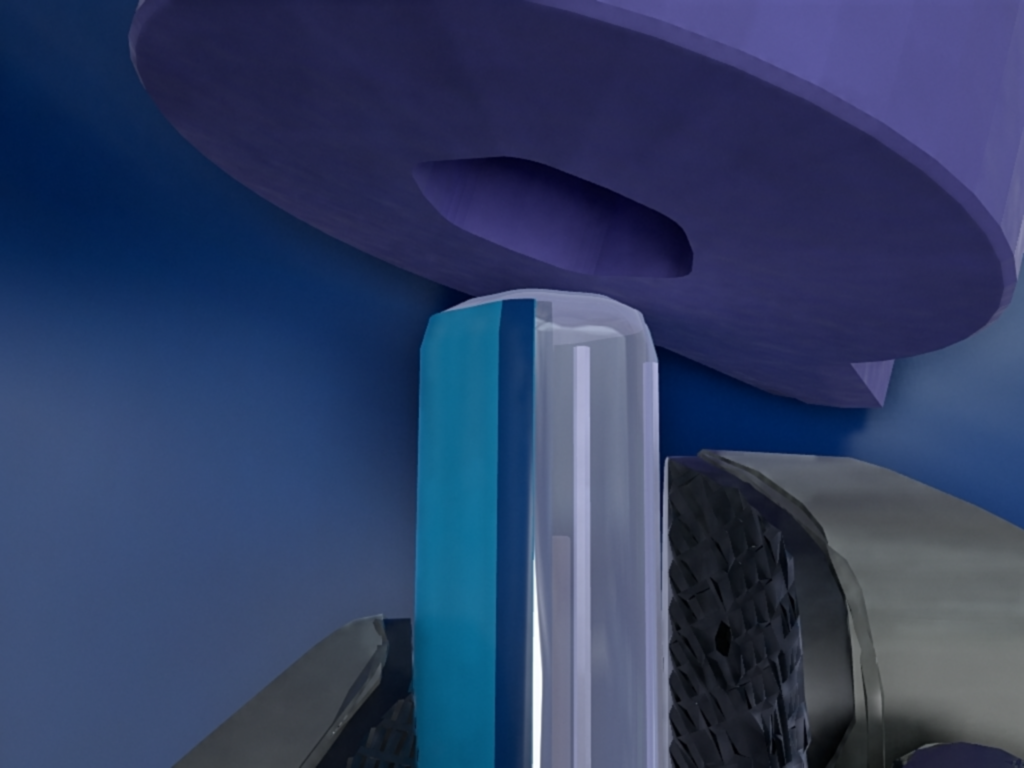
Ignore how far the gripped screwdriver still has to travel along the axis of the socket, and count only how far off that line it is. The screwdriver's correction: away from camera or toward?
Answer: Toward the camera.
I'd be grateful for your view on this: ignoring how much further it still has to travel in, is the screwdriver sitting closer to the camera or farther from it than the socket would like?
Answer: farther
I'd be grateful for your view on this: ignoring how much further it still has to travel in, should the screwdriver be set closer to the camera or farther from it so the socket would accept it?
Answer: closer
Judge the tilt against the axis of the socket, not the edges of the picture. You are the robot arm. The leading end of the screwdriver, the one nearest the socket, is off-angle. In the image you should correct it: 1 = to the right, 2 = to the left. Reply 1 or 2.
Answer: 1
